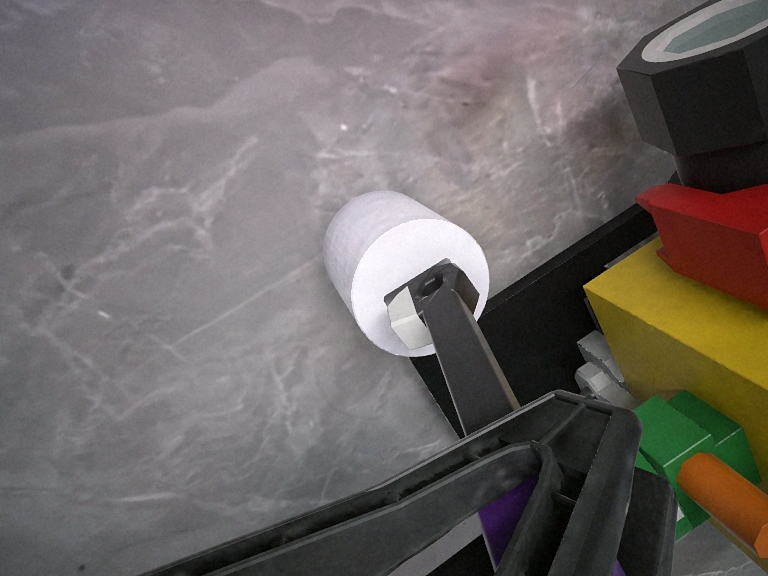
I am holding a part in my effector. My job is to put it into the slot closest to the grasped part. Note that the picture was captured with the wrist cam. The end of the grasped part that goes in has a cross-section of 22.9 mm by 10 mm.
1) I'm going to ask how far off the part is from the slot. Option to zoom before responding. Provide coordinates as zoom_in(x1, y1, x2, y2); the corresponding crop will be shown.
zoom_in(320, 210, 650, 540)
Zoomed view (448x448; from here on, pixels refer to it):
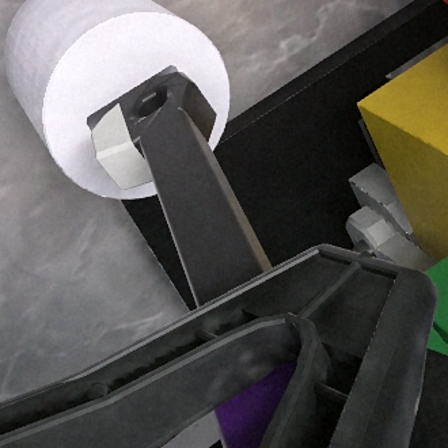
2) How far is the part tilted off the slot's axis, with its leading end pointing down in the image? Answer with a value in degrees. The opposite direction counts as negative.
-5
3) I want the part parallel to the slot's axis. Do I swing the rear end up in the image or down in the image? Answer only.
up
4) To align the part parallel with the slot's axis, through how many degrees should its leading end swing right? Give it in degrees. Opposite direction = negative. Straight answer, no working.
-9
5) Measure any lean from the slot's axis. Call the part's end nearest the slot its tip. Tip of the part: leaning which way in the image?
Right
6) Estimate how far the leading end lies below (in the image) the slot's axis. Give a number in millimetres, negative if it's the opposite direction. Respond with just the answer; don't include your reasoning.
-6.4
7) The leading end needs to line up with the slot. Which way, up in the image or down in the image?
down
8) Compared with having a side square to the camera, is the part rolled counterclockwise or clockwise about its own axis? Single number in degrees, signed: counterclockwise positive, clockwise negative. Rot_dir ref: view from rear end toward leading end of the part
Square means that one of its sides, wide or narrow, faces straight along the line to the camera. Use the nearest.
13
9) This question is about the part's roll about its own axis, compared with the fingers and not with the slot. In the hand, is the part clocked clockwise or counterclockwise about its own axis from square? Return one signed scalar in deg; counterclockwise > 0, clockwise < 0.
6
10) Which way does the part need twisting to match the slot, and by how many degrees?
Clockwise, 7°
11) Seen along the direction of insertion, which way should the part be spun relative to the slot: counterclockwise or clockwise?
It should be spun clockwise.
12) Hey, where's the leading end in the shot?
(146, 107)
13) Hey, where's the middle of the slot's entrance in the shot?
(139, 109)
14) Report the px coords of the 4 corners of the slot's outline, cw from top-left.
(83, 118), (174, 62), (193, 100), (105, 156)
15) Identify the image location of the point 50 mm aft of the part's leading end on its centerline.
(203, 246)
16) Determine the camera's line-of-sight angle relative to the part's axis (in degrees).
26°
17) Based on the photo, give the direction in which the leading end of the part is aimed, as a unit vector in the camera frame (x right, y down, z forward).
[-0.10, -0.41, 0.91]
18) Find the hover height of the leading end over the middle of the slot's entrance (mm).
16.8 mm
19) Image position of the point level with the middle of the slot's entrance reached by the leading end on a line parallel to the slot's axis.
(121, 83)
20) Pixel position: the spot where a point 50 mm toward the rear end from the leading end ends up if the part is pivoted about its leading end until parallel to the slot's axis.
(257, 214)
